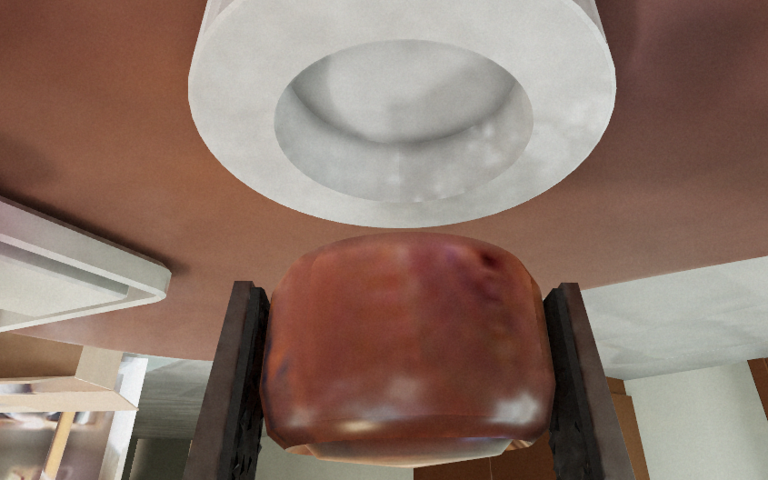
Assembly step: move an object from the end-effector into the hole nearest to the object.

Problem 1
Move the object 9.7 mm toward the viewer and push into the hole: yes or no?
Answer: Yes. It's already straight, so go ahead.
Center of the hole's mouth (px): (404, 139)
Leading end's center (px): (406, 286)
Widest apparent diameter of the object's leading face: 246 px
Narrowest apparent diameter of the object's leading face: 93 px
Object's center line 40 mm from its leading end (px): (409, 455)
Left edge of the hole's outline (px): (277, 141)
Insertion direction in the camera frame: [-0.02, -0.88, 0.47]
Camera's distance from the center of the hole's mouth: 14.1 cm
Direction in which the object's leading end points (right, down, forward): [-0.02, -0.87, 0.50]
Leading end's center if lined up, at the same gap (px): (407, 273)
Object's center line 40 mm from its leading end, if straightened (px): (409, 455)
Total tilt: 1°
